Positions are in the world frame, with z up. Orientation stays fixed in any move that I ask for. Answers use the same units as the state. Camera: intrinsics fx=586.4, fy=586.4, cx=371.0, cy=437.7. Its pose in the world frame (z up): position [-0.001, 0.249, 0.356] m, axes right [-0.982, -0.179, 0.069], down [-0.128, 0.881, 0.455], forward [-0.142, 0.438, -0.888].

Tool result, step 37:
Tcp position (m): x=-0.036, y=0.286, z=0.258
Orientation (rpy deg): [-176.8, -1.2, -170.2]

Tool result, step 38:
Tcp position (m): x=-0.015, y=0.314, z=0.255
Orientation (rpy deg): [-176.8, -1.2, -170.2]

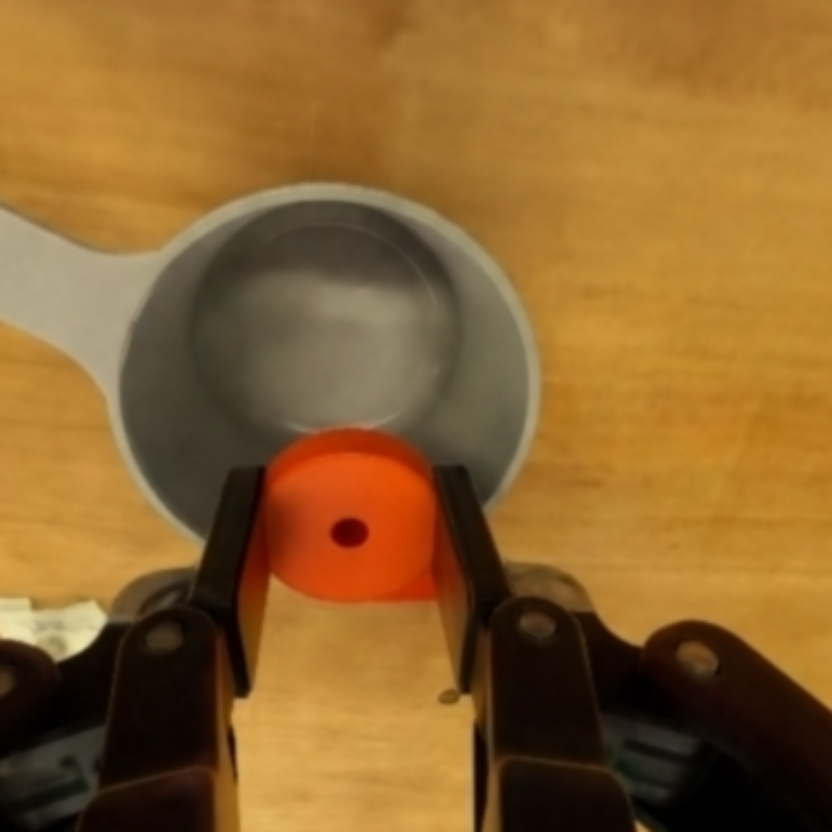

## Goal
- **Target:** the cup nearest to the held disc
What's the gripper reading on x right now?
-0.015 m
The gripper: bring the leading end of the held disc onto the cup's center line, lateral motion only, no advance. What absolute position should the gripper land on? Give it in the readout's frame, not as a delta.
x=-0.008, y=0.298, z=0.255
